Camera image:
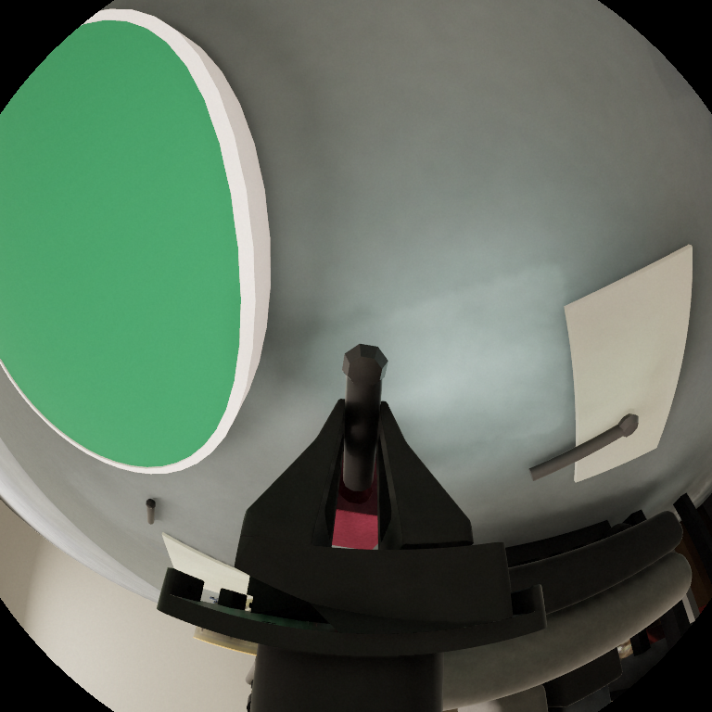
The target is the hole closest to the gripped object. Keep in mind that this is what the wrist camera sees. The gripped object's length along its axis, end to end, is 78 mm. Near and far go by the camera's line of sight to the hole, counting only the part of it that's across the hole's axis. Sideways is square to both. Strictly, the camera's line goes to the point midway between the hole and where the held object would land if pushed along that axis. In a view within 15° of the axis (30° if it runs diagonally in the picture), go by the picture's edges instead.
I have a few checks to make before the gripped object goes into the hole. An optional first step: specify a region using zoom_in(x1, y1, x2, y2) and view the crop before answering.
zoom_in(280, 390, 440, 550)
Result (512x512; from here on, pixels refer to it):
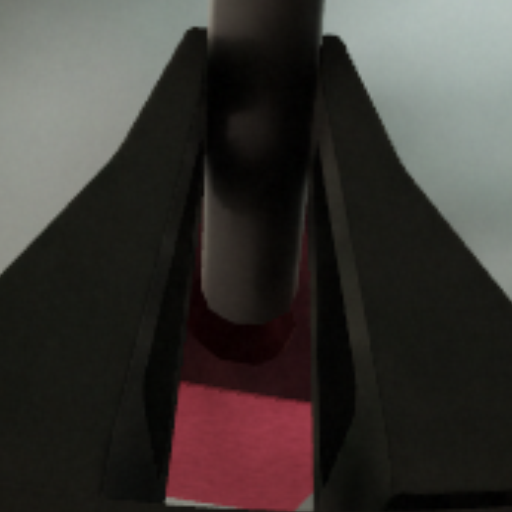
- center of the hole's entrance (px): (240, 315)
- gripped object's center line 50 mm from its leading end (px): (267, 39)
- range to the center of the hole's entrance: 17.1 cm
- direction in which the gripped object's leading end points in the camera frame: [-0.05, 0.93, 0.37]
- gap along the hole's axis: 8 mm
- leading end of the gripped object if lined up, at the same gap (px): (254, 290)
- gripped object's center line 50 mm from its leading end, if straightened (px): (357, 85)
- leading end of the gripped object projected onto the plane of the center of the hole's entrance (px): (235, 316)
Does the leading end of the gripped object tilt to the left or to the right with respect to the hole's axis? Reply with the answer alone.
right
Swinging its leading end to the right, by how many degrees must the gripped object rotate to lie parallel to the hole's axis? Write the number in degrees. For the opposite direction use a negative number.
-16.4
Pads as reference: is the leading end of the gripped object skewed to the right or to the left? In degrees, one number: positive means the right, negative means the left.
-0.6
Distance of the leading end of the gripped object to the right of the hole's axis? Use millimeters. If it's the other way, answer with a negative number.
-1
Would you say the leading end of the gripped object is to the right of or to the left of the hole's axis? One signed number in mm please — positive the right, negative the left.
-1
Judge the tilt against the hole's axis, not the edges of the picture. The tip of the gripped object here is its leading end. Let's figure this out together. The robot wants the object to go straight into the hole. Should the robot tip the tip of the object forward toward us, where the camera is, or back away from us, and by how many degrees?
Back away from us, 3.4 degrees.
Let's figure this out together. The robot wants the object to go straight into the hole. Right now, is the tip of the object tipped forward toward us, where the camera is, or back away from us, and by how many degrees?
Forward toward us, 3.4 degrees.
